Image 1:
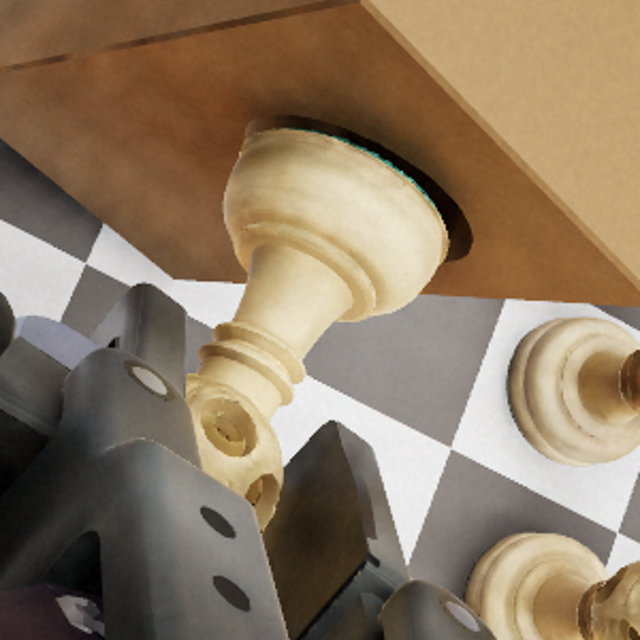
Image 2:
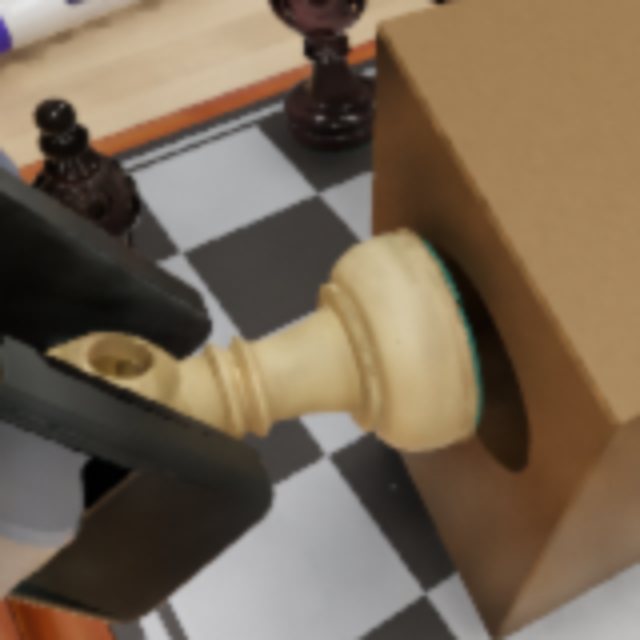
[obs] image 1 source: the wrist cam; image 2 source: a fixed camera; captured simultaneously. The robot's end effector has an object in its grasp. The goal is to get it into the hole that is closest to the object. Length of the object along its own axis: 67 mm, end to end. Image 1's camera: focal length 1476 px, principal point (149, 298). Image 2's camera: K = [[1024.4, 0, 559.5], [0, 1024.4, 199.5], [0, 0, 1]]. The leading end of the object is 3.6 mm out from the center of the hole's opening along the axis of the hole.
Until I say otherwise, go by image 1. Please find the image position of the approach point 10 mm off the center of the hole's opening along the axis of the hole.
(320, 255)
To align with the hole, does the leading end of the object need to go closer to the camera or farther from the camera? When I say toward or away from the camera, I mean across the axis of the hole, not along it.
Farther
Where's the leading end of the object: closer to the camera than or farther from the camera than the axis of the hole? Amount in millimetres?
5.3 mm closer
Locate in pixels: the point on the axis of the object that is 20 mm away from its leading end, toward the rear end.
(274, 324)
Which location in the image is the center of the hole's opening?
(355, 192)
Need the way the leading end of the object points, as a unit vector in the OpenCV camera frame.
[0.48, -0.80, 0.37]
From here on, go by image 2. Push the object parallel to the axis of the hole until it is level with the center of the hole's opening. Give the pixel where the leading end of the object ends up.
(460, 323)
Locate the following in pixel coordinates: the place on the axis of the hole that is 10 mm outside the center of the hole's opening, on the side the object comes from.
(402, 387)
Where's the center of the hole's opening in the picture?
(470, 358)
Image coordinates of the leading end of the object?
(436, 333)
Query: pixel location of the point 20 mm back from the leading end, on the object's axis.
(288, 380)
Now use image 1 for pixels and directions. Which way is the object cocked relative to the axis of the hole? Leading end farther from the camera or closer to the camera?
Farther
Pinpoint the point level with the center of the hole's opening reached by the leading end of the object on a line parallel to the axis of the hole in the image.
(357, 175)
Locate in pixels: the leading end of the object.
(344, 198)
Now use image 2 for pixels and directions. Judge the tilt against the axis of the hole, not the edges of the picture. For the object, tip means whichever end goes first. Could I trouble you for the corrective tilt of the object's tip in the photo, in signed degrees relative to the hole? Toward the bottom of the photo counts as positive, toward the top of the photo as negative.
-5.0°
